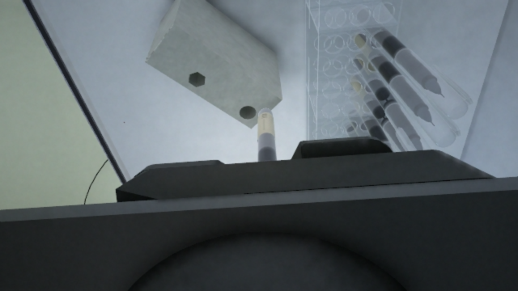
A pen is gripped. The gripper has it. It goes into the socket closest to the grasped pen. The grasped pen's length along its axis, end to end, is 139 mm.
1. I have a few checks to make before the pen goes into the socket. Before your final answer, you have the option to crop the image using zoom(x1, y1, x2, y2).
zoom(230, 70, 330, 170)
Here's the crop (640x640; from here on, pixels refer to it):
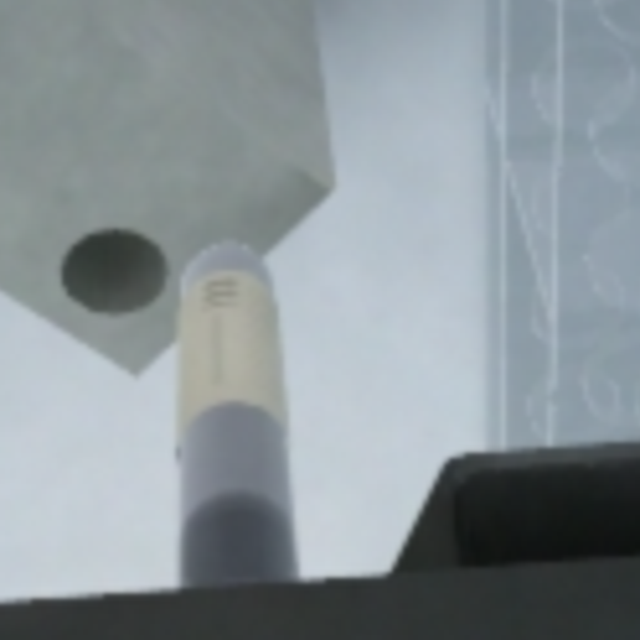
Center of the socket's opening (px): [115, 273]
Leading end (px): [227, 279]
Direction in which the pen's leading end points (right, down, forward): [0.00, -0.42, 0.91]
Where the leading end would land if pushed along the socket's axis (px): [223, 219]
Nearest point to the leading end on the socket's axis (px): [115, 334]
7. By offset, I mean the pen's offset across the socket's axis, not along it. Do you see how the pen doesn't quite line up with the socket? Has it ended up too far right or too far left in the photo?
It's ended up too far right.
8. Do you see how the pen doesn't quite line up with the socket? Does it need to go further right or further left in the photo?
It needs to go further left.
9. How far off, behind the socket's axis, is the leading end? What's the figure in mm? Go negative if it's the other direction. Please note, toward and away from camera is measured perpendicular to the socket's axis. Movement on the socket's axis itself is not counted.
-6.6
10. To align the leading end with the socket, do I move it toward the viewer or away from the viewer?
Away
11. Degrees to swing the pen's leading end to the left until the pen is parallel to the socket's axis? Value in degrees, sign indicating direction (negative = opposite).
1
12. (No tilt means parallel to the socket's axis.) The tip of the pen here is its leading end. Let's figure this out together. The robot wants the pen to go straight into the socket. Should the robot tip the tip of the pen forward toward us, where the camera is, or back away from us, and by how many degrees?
Forward toward us, 17 degrees.
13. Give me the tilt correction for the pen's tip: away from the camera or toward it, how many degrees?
Toward the camera, 17°
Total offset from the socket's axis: 13.7 mm
